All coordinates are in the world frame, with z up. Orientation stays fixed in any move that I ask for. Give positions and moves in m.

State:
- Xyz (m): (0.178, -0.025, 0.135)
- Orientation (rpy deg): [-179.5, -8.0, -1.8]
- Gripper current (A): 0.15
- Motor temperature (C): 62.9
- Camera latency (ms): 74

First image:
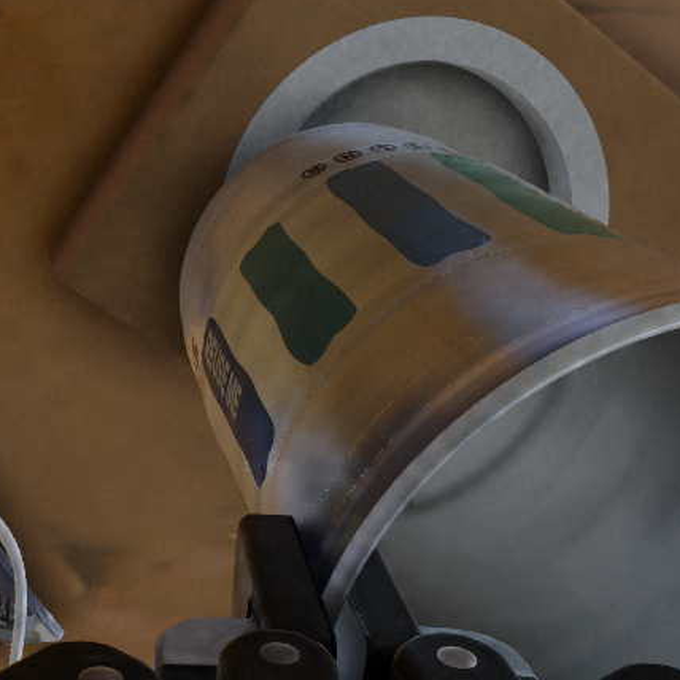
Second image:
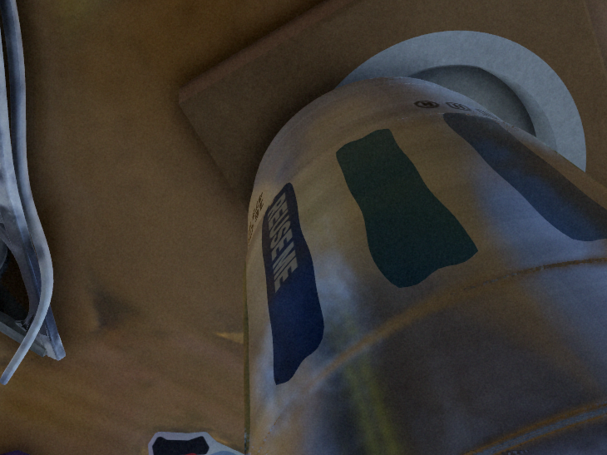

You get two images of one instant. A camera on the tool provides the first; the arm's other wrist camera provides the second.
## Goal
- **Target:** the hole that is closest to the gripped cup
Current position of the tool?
(0.178, -0.025, 0.135)
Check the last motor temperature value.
62.9 C
